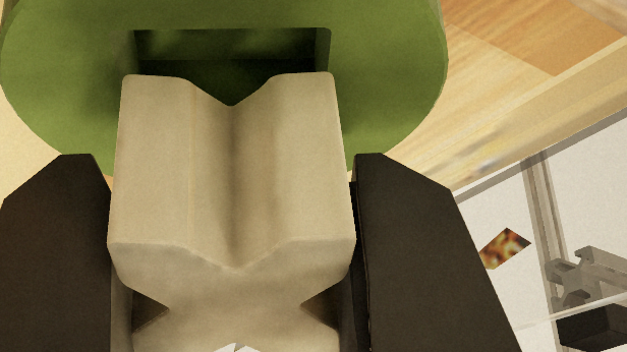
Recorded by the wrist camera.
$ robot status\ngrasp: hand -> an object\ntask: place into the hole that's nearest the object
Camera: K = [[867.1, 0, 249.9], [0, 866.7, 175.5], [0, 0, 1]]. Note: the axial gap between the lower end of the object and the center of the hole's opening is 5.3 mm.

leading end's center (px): [230, 144]
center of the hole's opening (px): [224, 92]
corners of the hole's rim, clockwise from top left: [107, 30], [334, 27], [319, 143], [133, 146]
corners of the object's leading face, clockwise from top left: [122, 72], [336, 69], [321, 204], [140, 207]
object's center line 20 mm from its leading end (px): [233, 274]
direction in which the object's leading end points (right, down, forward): [-0.03, -0.75, 0.66]
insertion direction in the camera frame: [-0.02, -0.87, 0.49]
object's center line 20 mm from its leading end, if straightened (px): [232, 293]
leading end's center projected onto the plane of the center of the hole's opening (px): [230, 109]
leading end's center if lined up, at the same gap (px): [224, 128]
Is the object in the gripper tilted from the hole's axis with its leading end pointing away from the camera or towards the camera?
away
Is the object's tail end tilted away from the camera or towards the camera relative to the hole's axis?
towards
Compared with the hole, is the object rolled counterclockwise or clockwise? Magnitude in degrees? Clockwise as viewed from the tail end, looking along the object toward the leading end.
clockwise, 1 degree
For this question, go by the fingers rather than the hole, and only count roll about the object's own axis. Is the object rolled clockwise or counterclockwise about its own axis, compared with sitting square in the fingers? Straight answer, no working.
clockwise
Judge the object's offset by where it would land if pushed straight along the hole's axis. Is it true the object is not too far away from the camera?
No
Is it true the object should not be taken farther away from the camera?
Yes
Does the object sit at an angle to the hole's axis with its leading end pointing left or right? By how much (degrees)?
left, 1 degree
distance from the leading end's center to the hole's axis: 4 mm
